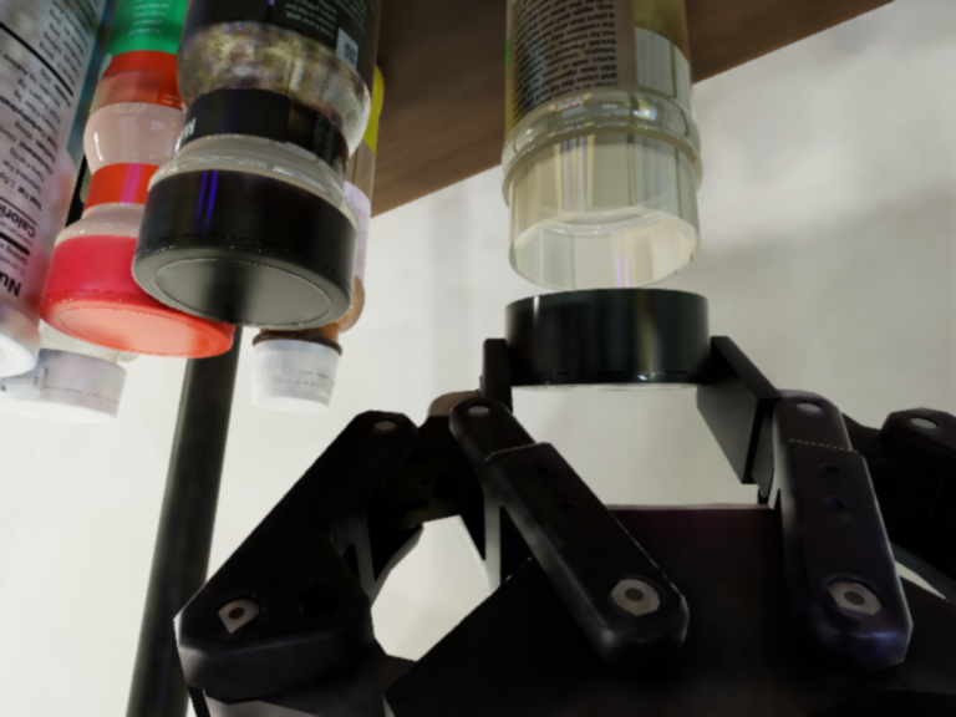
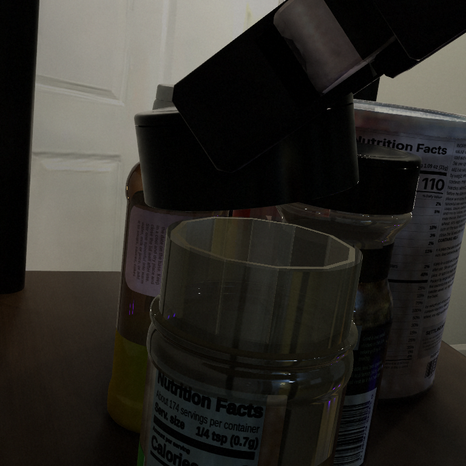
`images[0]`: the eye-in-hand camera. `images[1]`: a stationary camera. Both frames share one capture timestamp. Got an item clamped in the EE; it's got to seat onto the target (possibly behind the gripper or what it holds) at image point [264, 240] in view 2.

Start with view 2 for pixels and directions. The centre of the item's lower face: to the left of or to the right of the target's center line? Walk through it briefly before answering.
Leading end at (251, 189), target at (264, 240)
Gap along the axis ≈ 12.6 mm
Pushed straight on, it lands at (245, 237)
Its miss has a component of 19.5 px to the left
Scale that way ≈ 3.87 px/mm
Offset = 19.5 / 3.87 = 5.0 mm
=> left

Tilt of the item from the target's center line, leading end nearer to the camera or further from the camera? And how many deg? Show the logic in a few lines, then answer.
If it were straight, the item would be seen about 80° from end-on
It's seen about 81° from end-on
Its tail end leans 81 - 80 = 1° further from the camera, so its leading end points nearer to the camera
=> 1° nearer

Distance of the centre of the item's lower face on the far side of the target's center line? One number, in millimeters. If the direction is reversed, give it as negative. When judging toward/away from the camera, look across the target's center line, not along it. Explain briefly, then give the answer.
View 2: leading end at (251, 189), target at (264, 240)
View 1: leading end at (602, 307), target at (601, 256)
Let g be the gap along the axis, d the offset away from view 2's camera, and s the offset to the right in view 2
s ≈ -5.0 mm
In view 2 it looks 12.3 mm out along the axis: 0.97 g + 0.25 d = 12.3
In view 1 it looks -0.3 mm across the axis (right is positive): -1.0 d - 0.03 s = -0.3
Solving: g = 12.6 mm, d = 0.4 mm
=> +0.4

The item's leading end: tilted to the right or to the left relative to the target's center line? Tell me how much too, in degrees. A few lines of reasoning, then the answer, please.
Leading end at (251, 189)
10 mm back along its center line: (247, 150)
If it were straight, that would be at (256, 150)
The difference has a component of 8.9 px to the left
At about 3.98 px/mm, that's 8.9 / 3.98 = 2.2 mm
Its tail end leans asin(2.2 / 10) = 13° that way, so its leading end points to the right
=> 13° right
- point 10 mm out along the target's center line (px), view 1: (603, 290)
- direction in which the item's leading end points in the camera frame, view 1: [-0.01, -1.00, 0.08]
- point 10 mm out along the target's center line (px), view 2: (269, 202)
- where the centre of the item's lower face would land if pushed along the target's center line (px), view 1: (601, 265)
